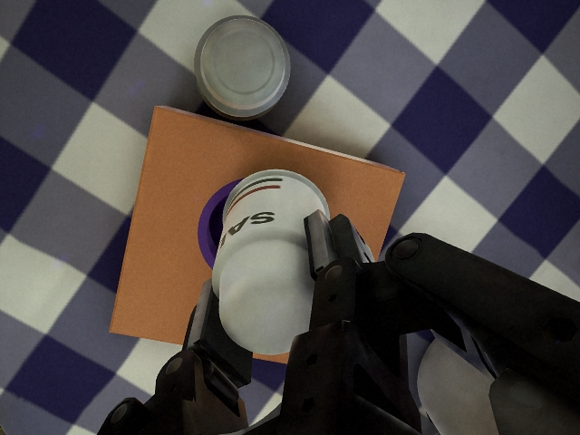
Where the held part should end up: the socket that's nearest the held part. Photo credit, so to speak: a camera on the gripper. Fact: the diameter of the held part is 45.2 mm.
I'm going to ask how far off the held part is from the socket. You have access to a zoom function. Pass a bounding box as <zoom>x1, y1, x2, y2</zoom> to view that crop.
<zoom>160, 100, 470, 410</zoom>
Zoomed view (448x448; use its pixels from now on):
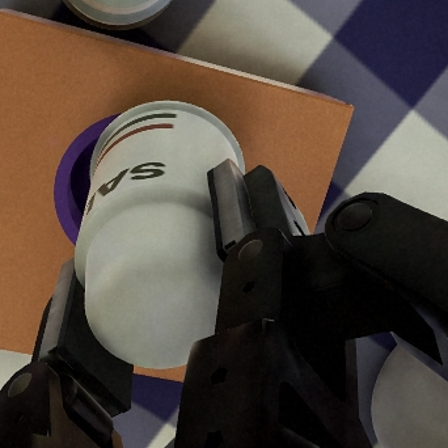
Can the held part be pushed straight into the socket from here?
No. Tilt the held part's tail end 7 degrees right and 9 degrees up in the image, pivoting on its leading end. Shift the held part 7.9 mm left and 12.2 mm down in the image. Then push it straight in.
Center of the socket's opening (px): (138, 194)
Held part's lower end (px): (167, 172)
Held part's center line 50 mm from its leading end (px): (161, 261)
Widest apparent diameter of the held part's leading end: 153 px
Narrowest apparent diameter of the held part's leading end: 140 px
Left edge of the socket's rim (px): (67, 196)
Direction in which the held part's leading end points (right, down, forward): [0.00, -0.40, 0.92]
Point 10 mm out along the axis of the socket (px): (140, 202)
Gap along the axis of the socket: 20.7 mm
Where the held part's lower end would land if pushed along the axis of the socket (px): (162, 157)
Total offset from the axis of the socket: 14.5 mm
